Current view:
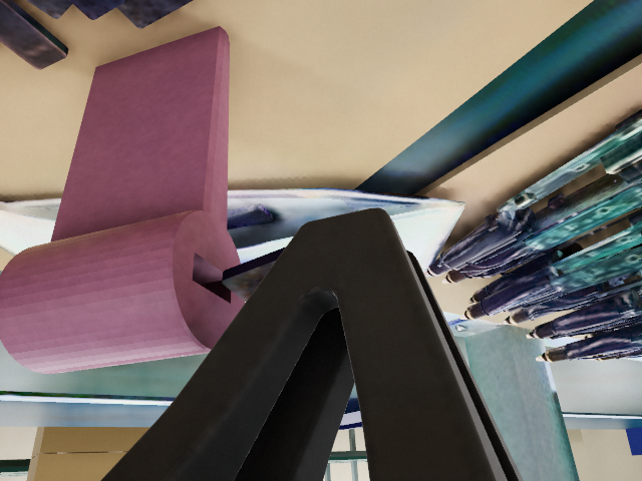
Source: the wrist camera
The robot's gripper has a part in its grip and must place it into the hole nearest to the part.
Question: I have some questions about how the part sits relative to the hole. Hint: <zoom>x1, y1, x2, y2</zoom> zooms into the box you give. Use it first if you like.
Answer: <zoom>150, 220, 300, 370</zoom>
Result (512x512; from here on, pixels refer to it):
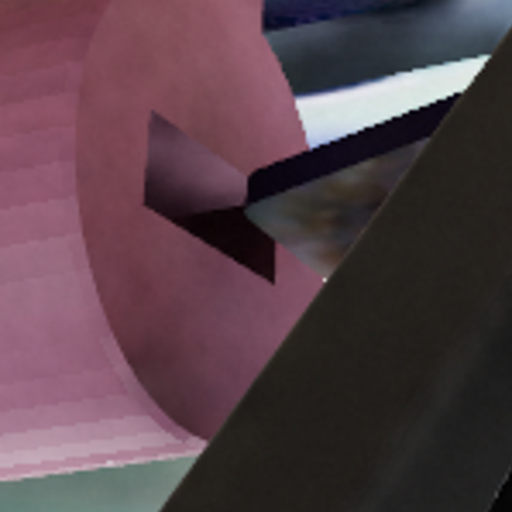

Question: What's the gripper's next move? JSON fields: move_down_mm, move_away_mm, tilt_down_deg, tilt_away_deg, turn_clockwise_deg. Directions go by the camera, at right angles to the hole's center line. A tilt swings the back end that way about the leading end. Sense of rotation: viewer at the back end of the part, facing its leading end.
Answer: {"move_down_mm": -2.8, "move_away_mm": -2.4, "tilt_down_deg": 9, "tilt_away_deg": 6, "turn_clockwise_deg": -13}
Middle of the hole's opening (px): (215, 201)
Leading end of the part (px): (298, 240)
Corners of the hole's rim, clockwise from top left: (150, 108), (278, 198), (274, 285), (142, 204)
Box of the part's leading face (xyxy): [236, 175, 355, 302]
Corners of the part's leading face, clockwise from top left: (240, 175), (355, 269), (353, 302), (236, 209)
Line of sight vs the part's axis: 58°
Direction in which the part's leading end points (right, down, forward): [-0.88, 0.33, 0.34]
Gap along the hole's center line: 3.1 mm
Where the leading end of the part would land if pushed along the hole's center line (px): (246, 249)
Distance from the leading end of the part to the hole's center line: 3.7 mm
